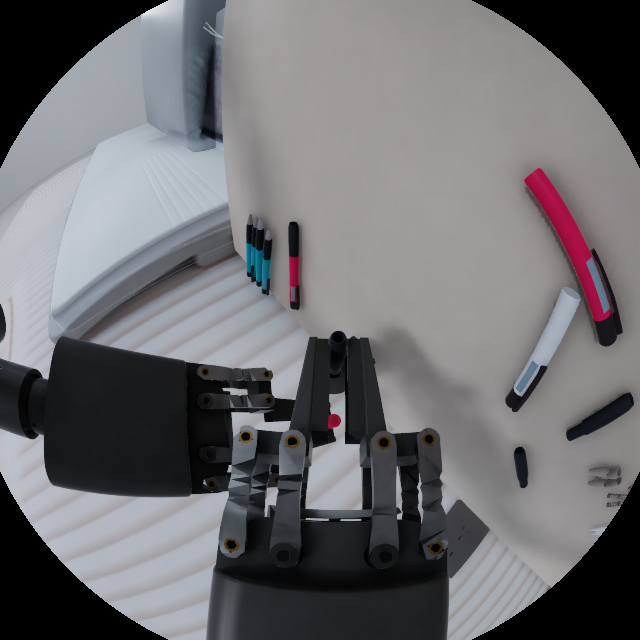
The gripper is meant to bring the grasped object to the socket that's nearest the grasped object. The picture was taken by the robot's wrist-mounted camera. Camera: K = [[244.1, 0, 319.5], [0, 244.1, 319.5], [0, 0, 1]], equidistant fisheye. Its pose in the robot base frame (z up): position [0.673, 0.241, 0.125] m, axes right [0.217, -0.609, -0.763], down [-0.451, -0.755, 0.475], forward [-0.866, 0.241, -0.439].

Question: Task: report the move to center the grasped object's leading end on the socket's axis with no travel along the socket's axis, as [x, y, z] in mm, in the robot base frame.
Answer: [0.0, 0.6, 0.1]
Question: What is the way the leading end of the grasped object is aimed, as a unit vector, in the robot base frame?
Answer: [-0.97, -0.20, -0.14]
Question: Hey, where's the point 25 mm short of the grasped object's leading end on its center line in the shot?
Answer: (336, 356)
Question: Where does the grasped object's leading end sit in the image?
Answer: (334, 369)
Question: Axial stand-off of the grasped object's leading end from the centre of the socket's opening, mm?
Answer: Hard to tell when looking along the axis: probably 0 to 10 mm. A side view would settle it.
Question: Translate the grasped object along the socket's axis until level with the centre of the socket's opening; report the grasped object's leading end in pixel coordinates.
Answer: (334, 370)
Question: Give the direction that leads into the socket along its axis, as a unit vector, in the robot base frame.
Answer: [-0.95, 0.00, -0.31]
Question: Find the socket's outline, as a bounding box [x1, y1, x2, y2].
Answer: [325, 361, 342, 378]
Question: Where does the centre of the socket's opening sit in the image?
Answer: (333, 369)
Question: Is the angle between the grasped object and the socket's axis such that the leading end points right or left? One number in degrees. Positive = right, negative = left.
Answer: -1
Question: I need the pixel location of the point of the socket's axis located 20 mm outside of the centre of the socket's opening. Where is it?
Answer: (334, 367)
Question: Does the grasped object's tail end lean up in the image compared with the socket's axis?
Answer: Yes
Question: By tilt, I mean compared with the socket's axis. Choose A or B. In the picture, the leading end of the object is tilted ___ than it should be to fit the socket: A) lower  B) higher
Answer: A
